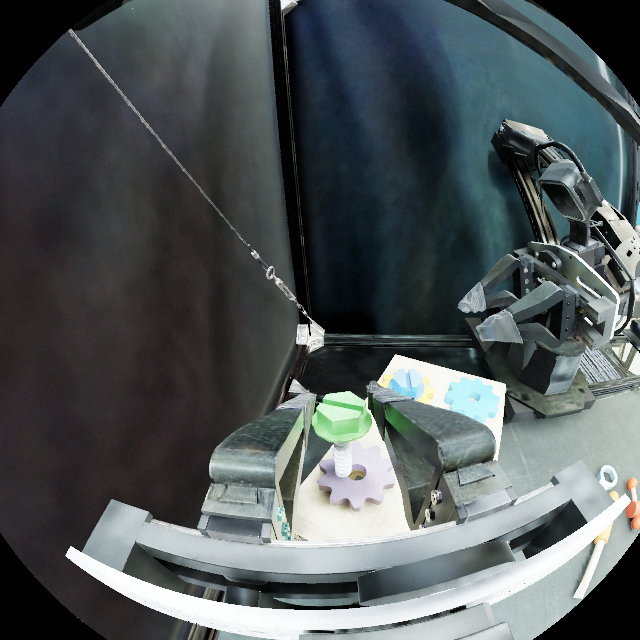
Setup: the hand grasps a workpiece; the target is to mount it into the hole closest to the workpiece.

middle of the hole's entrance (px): (356, 472)
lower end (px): (343, 471)
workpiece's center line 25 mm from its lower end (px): (342, 448)
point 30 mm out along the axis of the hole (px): (357, 449)
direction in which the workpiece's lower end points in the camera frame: [0.07, 0.94, 0.34]
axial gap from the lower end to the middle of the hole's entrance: 1.4 mm
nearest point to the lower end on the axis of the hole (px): (356, 471)
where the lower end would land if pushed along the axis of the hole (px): (343, 472)
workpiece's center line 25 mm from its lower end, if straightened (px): (342, 452)
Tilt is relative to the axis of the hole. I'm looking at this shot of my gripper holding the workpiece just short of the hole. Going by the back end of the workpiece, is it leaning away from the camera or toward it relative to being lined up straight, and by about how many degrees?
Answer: Away from the camera, 9.0°
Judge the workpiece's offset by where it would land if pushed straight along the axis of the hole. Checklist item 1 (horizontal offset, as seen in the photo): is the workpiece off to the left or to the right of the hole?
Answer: Left
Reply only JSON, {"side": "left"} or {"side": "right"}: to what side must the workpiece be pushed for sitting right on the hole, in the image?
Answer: {"side": "right"}
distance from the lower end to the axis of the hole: 9.0 mm
